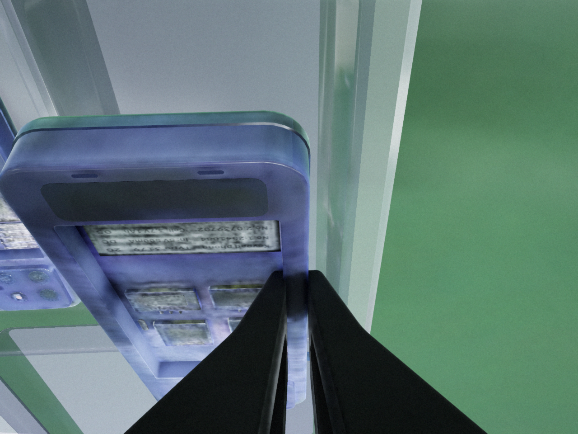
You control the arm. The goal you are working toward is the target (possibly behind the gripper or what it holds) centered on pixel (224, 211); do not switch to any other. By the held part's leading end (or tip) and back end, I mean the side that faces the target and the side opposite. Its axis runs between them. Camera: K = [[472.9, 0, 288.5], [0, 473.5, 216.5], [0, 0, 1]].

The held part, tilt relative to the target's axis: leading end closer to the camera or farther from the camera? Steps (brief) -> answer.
If it were straight, the held part would be seen about 51° from end-on
It's seen about 60° from end-on
Its back end leans 60 - 51 = 9° farther from the camera, so its leading end points closer to the camera
Final answer: closer

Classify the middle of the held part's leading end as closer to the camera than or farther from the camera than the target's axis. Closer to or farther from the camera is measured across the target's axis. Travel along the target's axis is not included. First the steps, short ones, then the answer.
Leading end at (219, 289), target at (224, 211)
Gap along the axis ≈ 34.5 mm
Pushed straight in, it lands at (227, 209)
Its miss has a component of 2.6 px closer to the camera
Scale that way ≈ 2.19 px/mm
Offset = 2.6 / 2.19 = 1.2 mm
Final answer: closer
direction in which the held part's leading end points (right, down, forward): [-0.02, -0.78, 0.62]
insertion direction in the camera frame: [-0.03, -0.68, 0.74]
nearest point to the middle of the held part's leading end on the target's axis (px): (216, 291)
